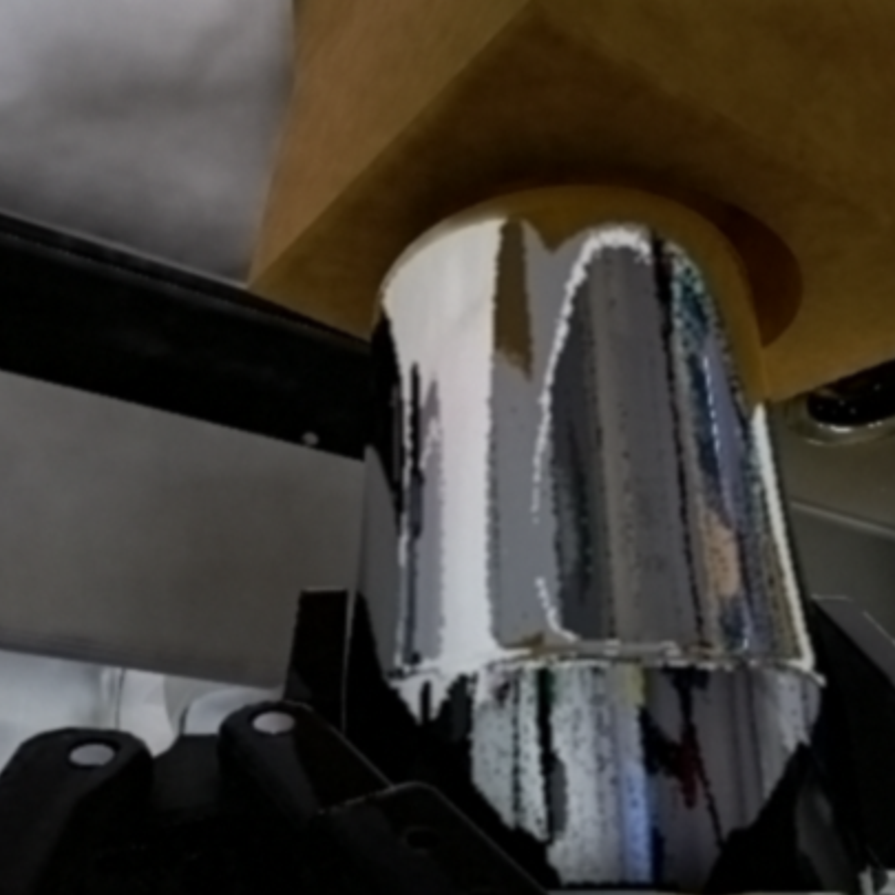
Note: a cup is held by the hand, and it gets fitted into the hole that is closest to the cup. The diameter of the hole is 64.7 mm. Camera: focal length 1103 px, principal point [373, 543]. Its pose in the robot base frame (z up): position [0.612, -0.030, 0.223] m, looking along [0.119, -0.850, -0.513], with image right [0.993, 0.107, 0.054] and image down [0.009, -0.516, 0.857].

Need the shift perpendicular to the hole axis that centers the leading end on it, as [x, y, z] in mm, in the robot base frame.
[9.0, -8.2, -0.4]
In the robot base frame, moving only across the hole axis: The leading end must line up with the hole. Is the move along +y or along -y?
-y
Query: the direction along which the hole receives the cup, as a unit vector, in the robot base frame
[0.20, 0.26, -0.94]
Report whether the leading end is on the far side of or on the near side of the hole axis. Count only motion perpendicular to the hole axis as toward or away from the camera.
near side
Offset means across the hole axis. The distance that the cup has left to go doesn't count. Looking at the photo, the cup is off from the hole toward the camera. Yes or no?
Yes
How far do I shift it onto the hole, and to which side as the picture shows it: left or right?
7.2 mm to the right
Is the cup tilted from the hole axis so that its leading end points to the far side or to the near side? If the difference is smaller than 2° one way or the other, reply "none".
far side
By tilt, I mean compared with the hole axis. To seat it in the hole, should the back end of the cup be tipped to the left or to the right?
left
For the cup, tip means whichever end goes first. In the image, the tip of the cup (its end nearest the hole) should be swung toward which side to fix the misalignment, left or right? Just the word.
right
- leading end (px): [554, 286]
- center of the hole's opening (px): [598, 294]
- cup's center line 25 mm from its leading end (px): [562, 427]
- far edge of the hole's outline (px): [583, 380]
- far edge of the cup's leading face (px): [546, 369]
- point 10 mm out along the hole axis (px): [591, 347]
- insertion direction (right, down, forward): [0.17, -0.94, 0.29]
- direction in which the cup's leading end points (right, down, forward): [0.01, -0.94, 0.35]
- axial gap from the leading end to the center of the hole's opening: 5.3 mm
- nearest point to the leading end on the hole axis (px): [594, 322]
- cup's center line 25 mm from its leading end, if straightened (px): [533, 429]
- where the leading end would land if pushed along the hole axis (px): [558, 257]
